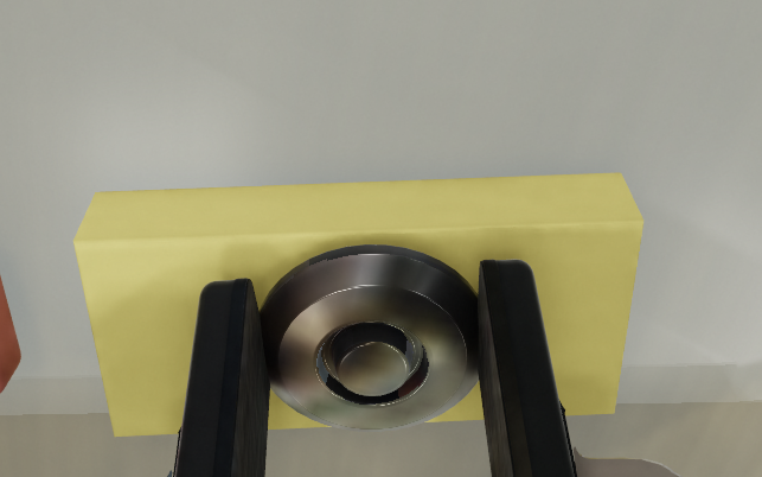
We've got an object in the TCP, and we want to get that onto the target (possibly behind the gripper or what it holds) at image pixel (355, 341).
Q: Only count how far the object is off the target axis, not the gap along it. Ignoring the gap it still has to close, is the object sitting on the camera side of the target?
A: Yes
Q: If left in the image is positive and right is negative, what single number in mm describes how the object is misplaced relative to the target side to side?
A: -2 mm
